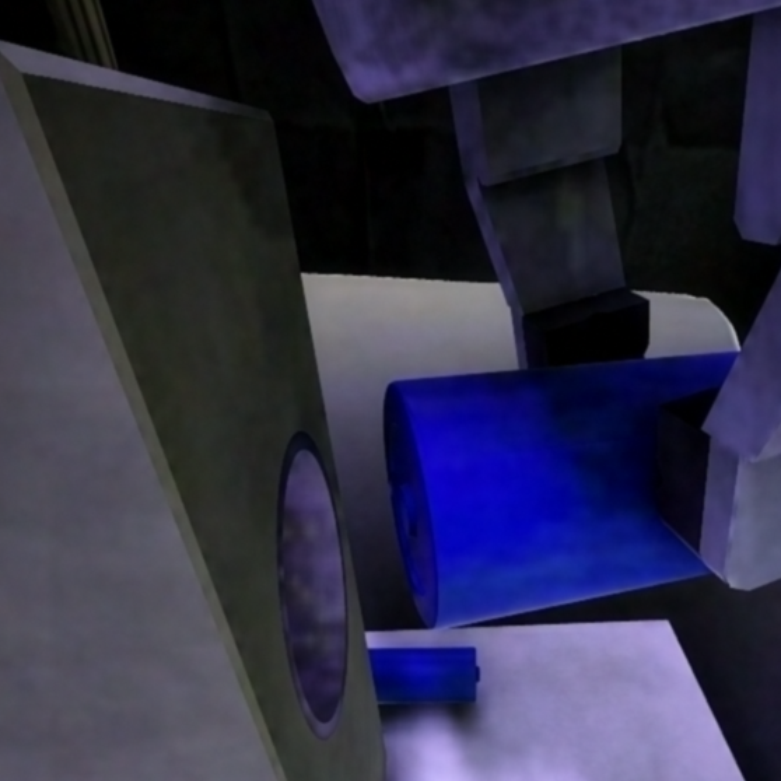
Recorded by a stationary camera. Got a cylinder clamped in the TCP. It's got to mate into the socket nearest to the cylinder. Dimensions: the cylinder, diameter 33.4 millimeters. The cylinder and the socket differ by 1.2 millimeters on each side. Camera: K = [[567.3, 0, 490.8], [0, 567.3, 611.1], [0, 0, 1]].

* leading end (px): (404, 513)
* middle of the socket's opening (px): (321, 588)
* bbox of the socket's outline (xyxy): [282, 449, 345, 722]
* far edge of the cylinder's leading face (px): (391, 522)
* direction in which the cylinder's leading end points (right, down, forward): [-0.95, 0.19, -0.25]
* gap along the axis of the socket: 11.6 mm
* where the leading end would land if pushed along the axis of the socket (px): (318, 516)
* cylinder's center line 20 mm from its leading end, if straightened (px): (547, 506)

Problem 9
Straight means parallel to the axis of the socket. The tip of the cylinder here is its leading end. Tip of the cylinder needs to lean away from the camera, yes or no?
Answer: Yes

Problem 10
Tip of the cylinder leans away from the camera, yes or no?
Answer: No

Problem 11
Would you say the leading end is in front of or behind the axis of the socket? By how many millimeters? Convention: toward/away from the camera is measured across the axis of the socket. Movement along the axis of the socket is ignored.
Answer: behind, 1.9 mm

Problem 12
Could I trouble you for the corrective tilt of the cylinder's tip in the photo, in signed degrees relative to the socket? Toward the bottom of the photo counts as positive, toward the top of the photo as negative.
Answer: -6°
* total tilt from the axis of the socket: 13°
